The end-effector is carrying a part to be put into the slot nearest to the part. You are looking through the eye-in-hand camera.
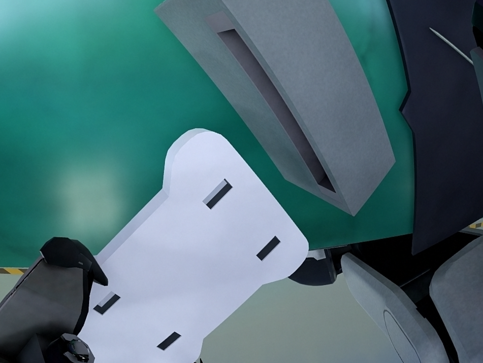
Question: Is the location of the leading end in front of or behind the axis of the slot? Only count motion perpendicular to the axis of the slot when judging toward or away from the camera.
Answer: Behind
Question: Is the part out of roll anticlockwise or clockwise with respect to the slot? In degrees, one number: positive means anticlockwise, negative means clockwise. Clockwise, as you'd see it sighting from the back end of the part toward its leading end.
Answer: +5
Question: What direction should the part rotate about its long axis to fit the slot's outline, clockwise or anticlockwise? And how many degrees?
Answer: 5° clockwise
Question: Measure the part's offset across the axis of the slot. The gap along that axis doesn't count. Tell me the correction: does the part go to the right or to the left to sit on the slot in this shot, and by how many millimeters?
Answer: To the left, 11.4 millimeters
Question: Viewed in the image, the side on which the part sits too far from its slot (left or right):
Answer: Right
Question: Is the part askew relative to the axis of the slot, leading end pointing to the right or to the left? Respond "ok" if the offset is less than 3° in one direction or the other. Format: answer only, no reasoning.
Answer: ok
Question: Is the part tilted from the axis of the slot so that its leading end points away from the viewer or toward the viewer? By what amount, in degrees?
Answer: 1° toward
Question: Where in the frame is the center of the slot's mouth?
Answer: (287, 120)
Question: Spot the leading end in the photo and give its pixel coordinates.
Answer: (266, 191)
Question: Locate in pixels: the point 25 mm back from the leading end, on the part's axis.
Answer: (217, 240)
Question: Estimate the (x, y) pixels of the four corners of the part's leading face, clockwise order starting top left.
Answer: (206, 125), (217, 128), (311, 245), (298, 236)
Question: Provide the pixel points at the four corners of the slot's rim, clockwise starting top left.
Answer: (216, 32), (234, 28), (336, 193), (317, 184)
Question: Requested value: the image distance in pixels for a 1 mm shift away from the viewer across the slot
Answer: 1.1
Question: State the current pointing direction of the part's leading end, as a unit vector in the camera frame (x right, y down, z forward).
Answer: [0.70, -0.71, -0.03]
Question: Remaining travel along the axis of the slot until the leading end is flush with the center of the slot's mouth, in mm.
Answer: 20.3 mm
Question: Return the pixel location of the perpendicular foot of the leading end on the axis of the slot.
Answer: (247, 162)
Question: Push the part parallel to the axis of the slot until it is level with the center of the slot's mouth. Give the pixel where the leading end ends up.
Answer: (301, 152)
